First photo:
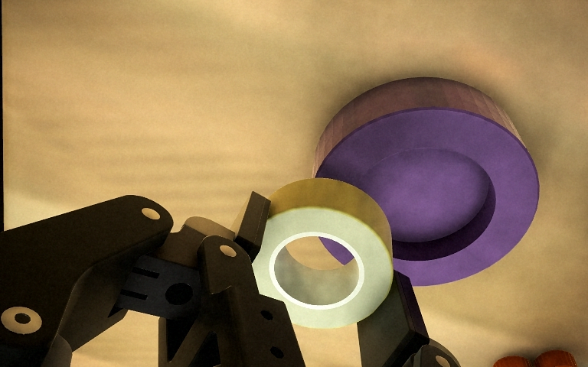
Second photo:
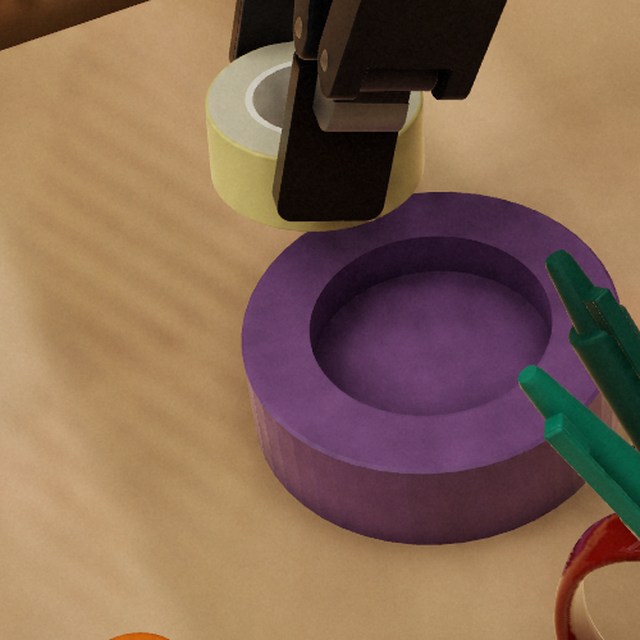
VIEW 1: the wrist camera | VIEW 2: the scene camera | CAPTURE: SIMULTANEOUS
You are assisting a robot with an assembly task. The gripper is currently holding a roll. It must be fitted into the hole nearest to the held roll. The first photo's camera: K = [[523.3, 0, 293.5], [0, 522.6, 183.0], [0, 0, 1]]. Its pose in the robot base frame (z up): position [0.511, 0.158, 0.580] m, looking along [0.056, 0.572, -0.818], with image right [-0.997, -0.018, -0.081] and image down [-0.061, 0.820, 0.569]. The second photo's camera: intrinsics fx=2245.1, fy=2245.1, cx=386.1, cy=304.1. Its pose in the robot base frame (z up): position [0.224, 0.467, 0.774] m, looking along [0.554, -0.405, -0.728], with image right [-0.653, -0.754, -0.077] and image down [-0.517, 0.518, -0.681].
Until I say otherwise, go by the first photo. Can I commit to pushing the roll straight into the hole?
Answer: No. Tilt the roll's rear end 2 degrees to the right and 7 degrees further from the camera, pivoting on its leading end. Move the roll 34.3 mm to the right and 6.3 mm further from the camera. Then guide it straight in.
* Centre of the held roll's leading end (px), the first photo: [321, 238]
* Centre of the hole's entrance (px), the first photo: [421, 208]
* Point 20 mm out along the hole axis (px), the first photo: [428, 245]
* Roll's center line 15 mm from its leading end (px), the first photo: [317, 265]
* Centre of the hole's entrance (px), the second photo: [430, 322]
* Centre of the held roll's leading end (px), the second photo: [317, 167]
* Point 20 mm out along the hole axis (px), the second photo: [424, 256]
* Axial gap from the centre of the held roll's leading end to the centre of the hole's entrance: 20.9 mm
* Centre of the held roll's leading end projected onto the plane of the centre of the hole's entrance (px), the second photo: [327, 237]
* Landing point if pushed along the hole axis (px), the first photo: [323, 200]

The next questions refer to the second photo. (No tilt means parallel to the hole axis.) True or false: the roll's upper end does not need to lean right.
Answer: true

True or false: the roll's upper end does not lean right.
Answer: false
